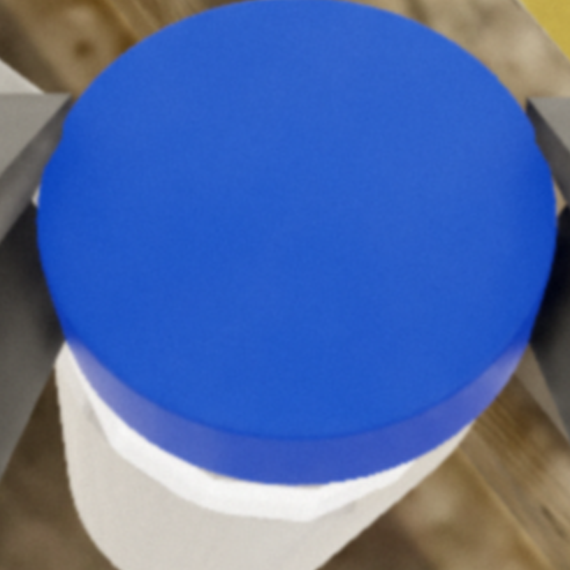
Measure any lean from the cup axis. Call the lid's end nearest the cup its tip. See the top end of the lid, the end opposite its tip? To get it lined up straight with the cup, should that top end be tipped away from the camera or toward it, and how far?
Toward the camera, 2 degrees.

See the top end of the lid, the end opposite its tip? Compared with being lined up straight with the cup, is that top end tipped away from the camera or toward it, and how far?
Away from the camera, 2 degrees.

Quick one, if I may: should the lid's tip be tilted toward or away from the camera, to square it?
Away

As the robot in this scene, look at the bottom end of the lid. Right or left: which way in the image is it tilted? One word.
right

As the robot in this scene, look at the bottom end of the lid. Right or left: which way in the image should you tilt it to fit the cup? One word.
left

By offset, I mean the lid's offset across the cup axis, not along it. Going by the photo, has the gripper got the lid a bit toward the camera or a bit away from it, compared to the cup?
A bit away from the camera, 2.8 mm.

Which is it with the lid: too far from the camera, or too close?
Too far from the camera, 2.8 mm.

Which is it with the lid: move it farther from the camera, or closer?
Move it closer to the camera, 2.8 mm.
